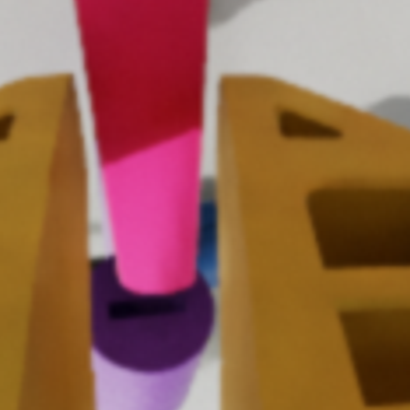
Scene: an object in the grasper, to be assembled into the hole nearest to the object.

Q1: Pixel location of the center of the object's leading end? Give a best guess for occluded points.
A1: x=158, y=290
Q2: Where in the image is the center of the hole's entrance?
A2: x=147, y=307
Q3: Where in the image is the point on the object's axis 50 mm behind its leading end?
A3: x=145, y=68
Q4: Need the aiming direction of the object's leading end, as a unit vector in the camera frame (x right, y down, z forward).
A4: [0.01, 0.43, 0.90]
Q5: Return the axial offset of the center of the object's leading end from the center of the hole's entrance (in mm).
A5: 10.9 mm
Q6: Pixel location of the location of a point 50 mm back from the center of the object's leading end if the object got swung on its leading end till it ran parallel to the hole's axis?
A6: x=199, y=60
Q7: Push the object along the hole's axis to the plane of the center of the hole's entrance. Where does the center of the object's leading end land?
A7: x=152, y=317
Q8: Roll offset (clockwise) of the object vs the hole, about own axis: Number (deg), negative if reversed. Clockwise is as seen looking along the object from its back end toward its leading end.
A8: 6.1
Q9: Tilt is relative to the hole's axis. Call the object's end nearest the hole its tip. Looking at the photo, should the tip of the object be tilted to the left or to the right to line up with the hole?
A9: To the left.
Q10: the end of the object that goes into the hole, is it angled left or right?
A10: right
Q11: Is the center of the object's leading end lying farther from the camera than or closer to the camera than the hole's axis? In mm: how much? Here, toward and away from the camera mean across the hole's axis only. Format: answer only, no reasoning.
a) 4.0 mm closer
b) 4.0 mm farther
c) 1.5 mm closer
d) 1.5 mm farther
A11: c
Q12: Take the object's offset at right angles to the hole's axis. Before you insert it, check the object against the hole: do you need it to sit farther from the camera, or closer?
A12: Farther
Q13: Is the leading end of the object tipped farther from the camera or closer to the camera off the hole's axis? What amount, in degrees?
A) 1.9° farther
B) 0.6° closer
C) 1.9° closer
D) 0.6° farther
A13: A
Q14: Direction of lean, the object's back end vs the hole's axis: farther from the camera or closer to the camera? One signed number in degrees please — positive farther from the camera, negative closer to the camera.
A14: -1.9
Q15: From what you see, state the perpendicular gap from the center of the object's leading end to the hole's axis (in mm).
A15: 1.9 mm
